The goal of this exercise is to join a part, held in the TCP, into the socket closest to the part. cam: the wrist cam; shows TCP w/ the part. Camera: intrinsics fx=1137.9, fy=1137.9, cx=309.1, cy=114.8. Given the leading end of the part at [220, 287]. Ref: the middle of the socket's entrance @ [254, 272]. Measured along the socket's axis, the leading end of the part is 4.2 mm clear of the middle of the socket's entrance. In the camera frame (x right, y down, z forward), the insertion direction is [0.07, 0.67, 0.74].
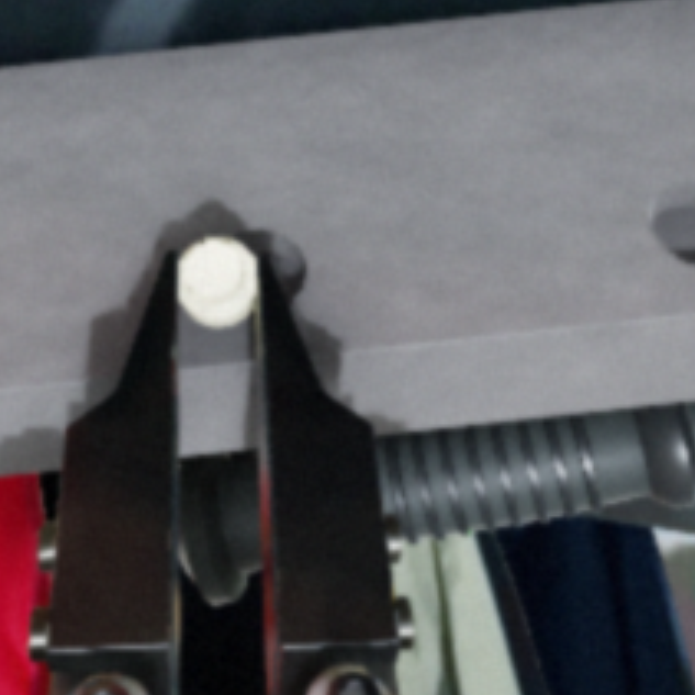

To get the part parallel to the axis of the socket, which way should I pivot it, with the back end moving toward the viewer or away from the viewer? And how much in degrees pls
Away, 19°

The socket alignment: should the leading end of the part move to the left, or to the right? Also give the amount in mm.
Right, 5.2 mm

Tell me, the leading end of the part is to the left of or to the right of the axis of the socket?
Left

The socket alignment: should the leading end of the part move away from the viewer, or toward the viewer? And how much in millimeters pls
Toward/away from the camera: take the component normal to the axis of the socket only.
Away, 4.5 mm

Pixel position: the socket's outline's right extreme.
[305, 260]

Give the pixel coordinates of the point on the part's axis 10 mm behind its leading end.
[212, 268]

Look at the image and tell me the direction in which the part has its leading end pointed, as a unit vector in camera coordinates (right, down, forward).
[0.04, 0.40, 0.92]

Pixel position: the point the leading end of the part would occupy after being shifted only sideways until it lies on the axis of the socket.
[251, 255]

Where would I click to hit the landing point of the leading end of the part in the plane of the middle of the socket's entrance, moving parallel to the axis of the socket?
[224, 304]
